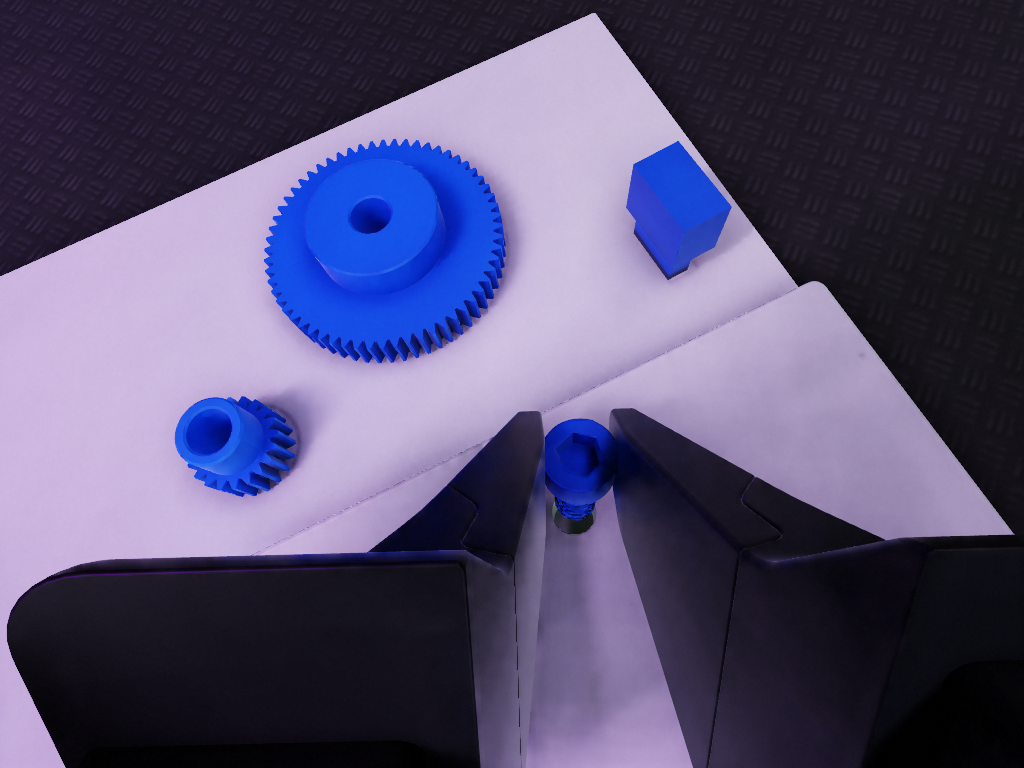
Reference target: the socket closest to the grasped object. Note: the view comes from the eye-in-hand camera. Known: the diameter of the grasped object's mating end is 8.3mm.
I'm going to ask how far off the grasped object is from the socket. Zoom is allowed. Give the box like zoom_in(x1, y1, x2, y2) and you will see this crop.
zoom_in(520, 420, 640, 540)
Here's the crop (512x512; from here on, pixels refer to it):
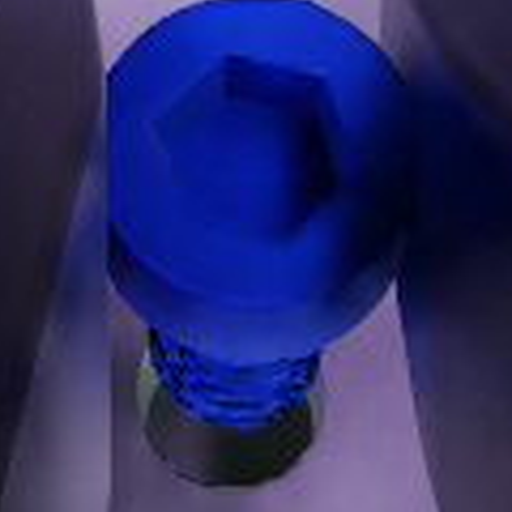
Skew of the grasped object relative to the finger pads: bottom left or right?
right
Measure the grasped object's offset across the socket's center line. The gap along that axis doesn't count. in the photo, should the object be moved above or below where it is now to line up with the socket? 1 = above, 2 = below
2
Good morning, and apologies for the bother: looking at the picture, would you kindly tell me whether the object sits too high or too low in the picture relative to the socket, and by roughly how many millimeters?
Too high, by 2 mm
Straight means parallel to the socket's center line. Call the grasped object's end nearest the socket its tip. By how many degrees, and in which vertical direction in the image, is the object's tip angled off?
6° down
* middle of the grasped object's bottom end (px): [235, 342]
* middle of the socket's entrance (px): [230, 393]
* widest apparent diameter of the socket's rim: 188 px
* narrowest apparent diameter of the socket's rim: 181 px
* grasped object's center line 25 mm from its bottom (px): [245, 178]
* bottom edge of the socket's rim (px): [233, 487]
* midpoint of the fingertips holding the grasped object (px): [203, 78]
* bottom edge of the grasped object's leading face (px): [238, 430]
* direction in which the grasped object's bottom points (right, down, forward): [0.07, 0.43, 0.90]
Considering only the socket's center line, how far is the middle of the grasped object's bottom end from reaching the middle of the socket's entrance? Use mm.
Unclear when looking along the axis: roughly 2 to 16 mm. A look from the side would help.
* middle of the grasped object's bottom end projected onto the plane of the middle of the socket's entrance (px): [234, 354]
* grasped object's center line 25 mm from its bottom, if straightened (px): [239, 244]
